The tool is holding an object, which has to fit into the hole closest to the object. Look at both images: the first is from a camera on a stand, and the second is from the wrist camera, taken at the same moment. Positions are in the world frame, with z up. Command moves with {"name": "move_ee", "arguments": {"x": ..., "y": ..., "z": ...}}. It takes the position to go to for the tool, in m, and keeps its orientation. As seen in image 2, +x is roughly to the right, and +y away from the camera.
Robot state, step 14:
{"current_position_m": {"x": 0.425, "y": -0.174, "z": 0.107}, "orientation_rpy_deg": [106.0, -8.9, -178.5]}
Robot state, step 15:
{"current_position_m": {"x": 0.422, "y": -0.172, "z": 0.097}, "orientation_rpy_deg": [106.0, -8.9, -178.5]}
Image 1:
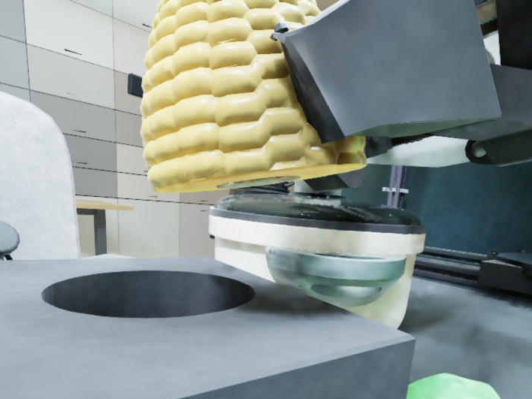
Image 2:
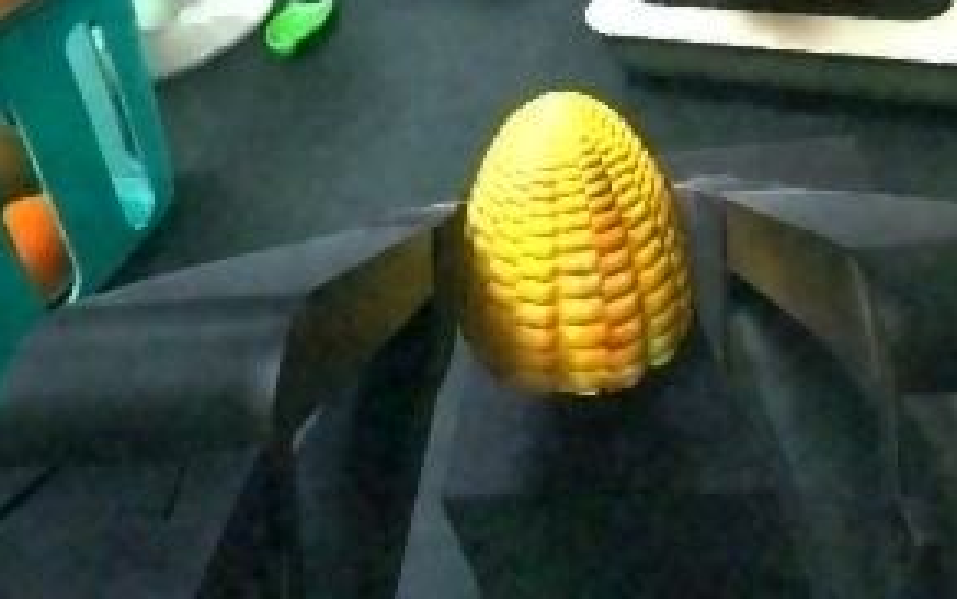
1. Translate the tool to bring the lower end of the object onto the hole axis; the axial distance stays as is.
{"name": "move_ee", "arguments": {"x": 0.442, "y": -0.161, "z": 0.097}}

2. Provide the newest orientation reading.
[106.0, -8.9, -178.5]

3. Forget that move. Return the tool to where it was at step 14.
{"name": "move_ee", "arguments": {"x": 0.425, "y": -0.174, "z": 0.107}}

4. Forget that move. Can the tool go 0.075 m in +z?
{"name": "move_ee", "arguments": {"x": 0.422, "y": -0.172, "z": 0.172}}
